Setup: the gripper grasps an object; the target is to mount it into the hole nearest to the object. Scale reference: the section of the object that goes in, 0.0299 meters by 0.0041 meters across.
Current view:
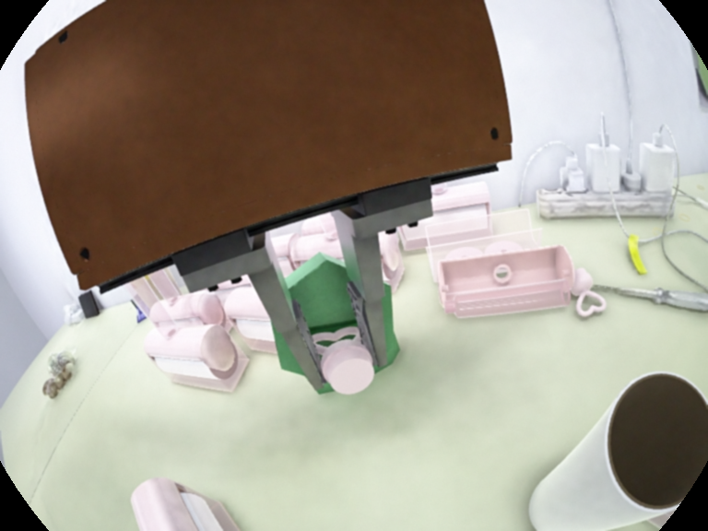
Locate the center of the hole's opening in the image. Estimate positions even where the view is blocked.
(335, 329)
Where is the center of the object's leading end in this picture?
(332, 332)
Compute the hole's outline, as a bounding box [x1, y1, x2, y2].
[303, 318, 366, 340]
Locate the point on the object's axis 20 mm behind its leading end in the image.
(341, 352)
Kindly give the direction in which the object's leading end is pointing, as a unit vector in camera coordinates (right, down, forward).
[-0.27, -0.26, 0.93]
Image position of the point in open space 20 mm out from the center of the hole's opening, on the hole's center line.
(342, 346)
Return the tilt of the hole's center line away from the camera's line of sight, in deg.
25
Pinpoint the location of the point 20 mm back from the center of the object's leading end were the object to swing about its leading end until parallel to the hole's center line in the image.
(339, 349)
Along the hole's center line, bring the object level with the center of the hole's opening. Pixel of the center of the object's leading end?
(332, 331)
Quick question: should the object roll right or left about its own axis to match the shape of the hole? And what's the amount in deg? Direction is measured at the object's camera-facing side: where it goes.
1° right
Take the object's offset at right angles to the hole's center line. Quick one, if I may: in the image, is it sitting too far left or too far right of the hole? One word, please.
left
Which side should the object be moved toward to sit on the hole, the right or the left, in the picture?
right
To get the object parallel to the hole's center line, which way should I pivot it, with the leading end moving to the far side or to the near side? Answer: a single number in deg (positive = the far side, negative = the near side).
5
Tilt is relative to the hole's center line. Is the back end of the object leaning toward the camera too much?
No
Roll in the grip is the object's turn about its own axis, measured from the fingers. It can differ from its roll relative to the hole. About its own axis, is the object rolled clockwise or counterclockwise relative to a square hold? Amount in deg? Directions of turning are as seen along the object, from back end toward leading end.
9° clockwise
